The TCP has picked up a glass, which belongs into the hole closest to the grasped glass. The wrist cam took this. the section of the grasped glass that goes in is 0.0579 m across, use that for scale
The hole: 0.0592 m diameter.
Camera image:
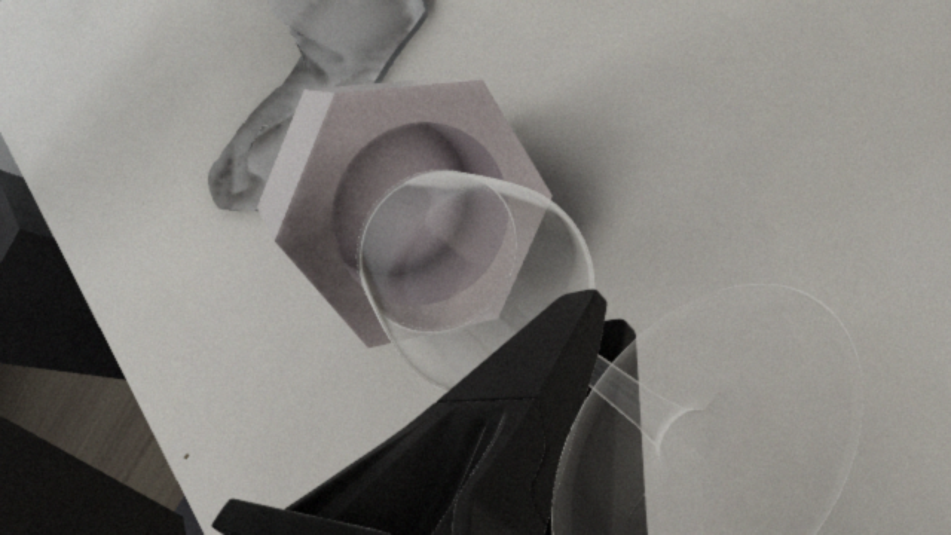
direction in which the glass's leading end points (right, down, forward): [-0.37, -0.27, 0.89]
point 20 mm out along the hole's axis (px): (446, 230)
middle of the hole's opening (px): (424, 217)
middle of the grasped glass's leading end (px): (438, 252)
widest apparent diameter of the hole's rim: 186 px
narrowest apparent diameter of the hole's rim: 173 px
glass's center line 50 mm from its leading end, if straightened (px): (504, 298)
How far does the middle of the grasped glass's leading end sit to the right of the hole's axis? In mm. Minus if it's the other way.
4
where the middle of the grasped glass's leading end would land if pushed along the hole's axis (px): (438, 252)
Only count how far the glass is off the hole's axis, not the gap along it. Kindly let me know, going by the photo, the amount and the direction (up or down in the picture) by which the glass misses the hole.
Down, 12 mm
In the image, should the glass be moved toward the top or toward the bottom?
Top
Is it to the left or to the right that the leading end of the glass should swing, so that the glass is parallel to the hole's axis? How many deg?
left, 1 degree
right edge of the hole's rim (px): (508, 210)
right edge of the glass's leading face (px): (514, 245)
